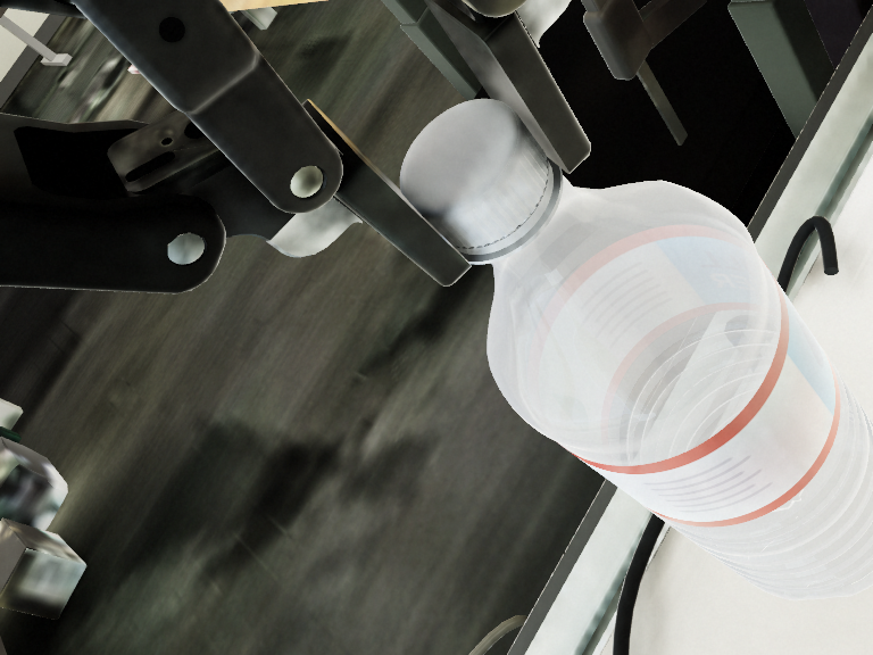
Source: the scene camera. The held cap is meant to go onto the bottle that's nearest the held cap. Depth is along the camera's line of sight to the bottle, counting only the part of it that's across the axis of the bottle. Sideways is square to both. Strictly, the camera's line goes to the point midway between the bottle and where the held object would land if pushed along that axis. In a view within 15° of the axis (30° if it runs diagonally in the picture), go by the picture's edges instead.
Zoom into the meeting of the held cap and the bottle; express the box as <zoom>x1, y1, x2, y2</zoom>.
<zoom>410, 130, 670, 390</zoom>
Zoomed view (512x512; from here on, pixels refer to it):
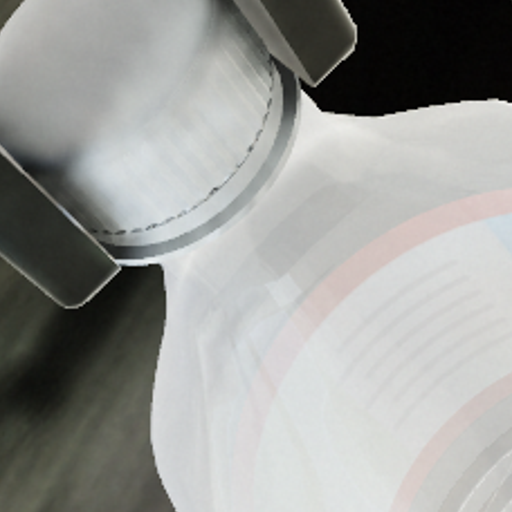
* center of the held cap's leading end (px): (174, 145)
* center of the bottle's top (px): (250, 199)
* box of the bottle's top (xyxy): [156, 104, 352, 297]
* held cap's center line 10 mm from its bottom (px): (124, 87)
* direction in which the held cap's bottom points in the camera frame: [0.53, 0.43, 0.73]
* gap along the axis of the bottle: 12.1 mm
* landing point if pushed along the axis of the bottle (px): (240, 211)
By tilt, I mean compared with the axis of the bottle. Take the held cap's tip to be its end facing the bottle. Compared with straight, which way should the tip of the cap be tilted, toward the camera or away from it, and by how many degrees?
Toward the camera, 7°
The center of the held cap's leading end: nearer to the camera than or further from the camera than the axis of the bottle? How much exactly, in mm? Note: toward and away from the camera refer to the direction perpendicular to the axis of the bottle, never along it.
0.3 mm nearer
